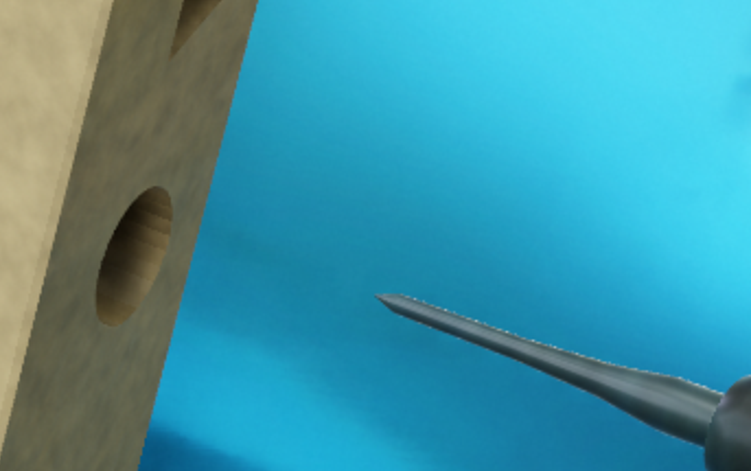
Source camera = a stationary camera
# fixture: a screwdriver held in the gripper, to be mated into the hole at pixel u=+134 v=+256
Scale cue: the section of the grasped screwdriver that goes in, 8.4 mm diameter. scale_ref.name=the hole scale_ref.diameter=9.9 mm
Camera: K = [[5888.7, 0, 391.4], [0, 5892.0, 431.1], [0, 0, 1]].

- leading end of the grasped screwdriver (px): (374, 295)
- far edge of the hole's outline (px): (160, 267)
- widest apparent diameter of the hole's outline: 150 px
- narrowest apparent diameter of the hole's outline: 57 px
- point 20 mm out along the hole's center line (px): (398, 363)
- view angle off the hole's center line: 68°
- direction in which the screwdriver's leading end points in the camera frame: [-0.81, -0.31, 0.49]
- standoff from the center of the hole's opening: 19.8 mm
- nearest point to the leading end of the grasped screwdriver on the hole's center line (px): (396, 362)
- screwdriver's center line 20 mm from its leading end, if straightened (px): (654, 406)
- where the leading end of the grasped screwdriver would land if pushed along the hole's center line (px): (106, 188)
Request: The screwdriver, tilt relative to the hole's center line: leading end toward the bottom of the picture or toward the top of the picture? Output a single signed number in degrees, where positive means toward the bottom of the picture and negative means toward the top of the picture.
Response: 1
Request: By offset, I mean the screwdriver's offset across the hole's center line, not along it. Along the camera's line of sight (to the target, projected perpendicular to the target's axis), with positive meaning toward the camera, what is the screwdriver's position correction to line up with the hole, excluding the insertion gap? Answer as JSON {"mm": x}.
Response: {"mm": -8.7}
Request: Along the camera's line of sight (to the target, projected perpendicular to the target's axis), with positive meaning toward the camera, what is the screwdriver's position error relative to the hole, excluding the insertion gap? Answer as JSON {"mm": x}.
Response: {"mm": 8.7}
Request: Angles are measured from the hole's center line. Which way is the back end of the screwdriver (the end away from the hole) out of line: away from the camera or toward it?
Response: Toward it
